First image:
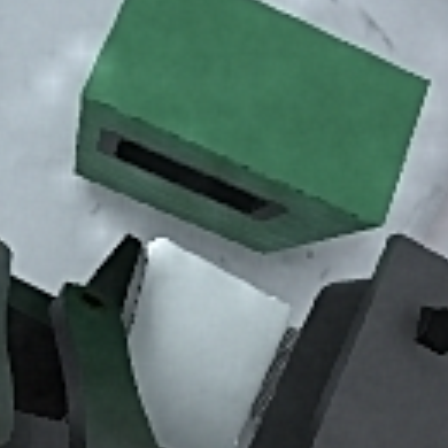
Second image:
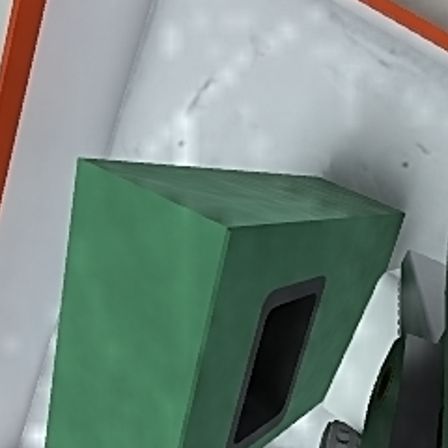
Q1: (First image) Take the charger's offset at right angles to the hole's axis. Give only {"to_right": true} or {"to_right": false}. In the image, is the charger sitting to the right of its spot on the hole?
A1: {"to_right": true}

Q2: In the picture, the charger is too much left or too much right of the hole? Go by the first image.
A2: Too much right

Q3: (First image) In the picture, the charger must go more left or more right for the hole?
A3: More left

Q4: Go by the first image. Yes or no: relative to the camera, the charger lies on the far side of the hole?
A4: Yes

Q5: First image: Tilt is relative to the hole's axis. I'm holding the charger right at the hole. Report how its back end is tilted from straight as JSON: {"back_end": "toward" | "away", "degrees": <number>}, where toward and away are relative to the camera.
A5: {"back_end": "toward", "degrees": 2}

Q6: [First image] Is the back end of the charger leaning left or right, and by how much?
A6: Left, 5°

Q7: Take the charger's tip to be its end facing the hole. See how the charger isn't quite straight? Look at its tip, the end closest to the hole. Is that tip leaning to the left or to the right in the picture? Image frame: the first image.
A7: Right
